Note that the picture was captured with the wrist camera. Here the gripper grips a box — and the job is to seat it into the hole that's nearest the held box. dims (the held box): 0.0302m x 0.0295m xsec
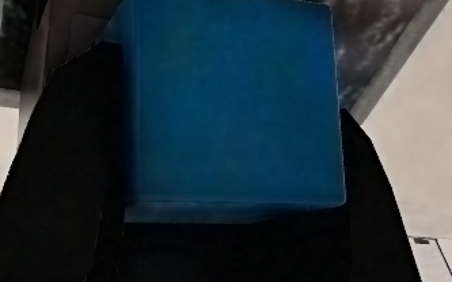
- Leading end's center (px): x=172, y=139
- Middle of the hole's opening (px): x=174, y=135
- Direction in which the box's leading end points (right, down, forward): [-0.36, 0.20, 0.91]
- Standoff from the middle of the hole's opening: 2.2 mm
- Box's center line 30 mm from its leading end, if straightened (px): x=244, y=92
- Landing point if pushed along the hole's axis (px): x=168, y=142
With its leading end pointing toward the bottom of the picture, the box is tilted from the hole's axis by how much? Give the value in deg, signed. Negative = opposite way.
0
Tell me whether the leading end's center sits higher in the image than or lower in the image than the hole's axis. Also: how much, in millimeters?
Lower, 1.3 mm
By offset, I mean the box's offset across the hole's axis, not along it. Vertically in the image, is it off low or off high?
Low
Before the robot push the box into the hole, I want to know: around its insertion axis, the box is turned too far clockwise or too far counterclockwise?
Too far counterclockwise
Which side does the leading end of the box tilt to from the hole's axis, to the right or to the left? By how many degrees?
0°
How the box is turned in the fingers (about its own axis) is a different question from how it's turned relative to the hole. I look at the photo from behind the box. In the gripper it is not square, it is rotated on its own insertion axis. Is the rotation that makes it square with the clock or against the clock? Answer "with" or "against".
with
